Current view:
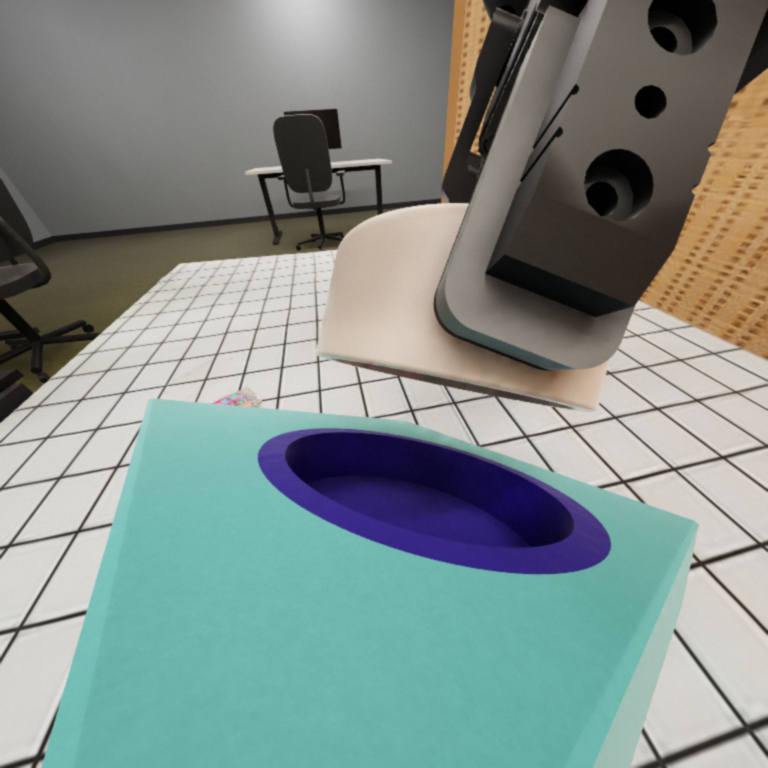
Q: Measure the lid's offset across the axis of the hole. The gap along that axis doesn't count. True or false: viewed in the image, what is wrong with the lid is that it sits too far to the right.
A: True
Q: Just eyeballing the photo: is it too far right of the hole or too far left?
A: It's too far right.
